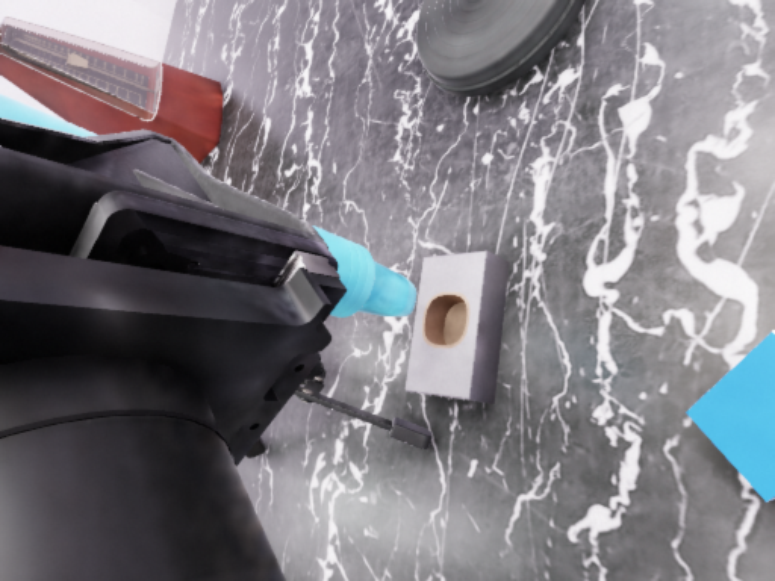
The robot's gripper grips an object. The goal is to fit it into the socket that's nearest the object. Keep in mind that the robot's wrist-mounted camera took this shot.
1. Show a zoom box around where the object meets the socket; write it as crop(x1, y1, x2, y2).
crop(340, 190, 570, 420)
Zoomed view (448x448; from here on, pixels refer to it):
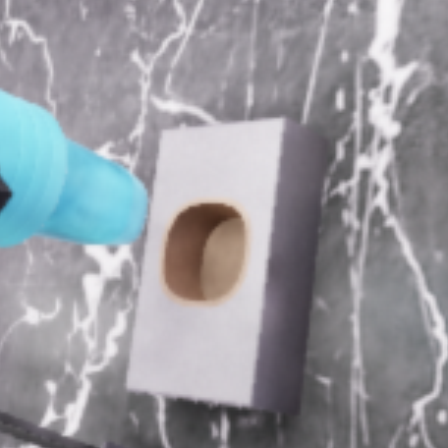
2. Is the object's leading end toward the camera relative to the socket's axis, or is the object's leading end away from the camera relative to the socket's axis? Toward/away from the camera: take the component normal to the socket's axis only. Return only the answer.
Away
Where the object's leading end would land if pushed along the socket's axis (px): x=195, y=237
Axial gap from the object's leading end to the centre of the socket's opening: 26.6 mm
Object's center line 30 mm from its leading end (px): x=37, y=183
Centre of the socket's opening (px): x=203, y=251
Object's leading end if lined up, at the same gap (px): x=134, y=228
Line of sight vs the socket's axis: 40°
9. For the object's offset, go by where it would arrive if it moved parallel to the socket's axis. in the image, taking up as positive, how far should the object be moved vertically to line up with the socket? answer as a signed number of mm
-2.9 mm
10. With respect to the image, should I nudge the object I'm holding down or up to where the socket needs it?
down
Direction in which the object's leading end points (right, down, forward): [0.69, 0.24, 0.69]
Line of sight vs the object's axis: 44°
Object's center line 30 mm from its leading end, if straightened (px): x=36, y=182
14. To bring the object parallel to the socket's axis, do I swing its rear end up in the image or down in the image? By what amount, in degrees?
0°
